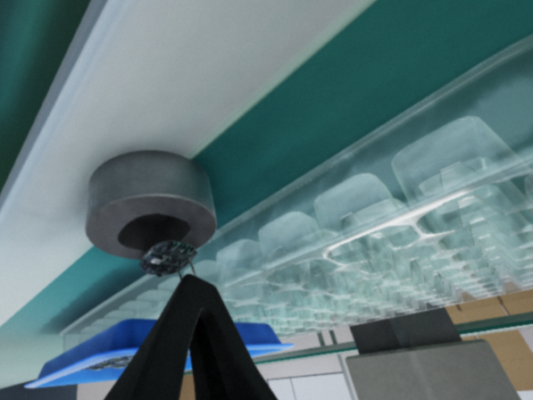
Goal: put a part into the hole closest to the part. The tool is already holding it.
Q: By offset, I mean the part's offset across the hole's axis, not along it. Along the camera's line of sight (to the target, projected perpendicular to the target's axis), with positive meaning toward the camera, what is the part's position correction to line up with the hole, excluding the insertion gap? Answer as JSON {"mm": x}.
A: {"mm": 17.3}

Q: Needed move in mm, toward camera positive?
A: 17.3 mm

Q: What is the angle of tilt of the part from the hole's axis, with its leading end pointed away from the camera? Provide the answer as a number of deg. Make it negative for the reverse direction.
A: 8

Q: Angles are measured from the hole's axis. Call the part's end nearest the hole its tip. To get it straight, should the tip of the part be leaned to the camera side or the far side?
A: Lean it 8° to the camera side.

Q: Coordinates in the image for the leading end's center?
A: (167, 258)

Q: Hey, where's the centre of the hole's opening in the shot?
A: (153, 234)

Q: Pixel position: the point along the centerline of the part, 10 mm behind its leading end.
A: (171, 279)

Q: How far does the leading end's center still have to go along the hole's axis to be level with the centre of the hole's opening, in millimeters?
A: 2.0 mm

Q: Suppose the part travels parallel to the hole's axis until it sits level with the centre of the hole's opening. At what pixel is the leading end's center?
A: (167, 253)
